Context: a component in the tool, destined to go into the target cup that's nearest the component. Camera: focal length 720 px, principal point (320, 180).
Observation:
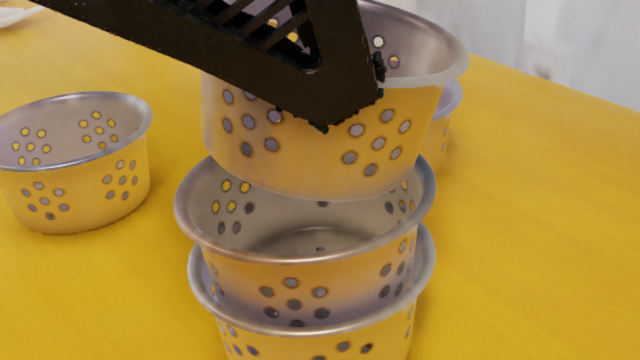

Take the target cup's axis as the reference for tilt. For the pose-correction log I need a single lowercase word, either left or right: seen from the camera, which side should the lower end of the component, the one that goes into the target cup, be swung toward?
right
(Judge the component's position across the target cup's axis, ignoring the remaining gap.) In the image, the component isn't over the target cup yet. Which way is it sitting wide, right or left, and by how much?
Right, 2.0 mm
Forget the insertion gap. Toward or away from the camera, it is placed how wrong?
Too far away from the camera
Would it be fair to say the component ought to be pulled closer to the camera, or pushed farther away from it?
pulled
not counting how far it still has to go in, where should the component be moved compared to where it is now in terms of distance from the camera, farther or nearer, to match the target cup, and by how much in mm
nearer, 3.6 mm
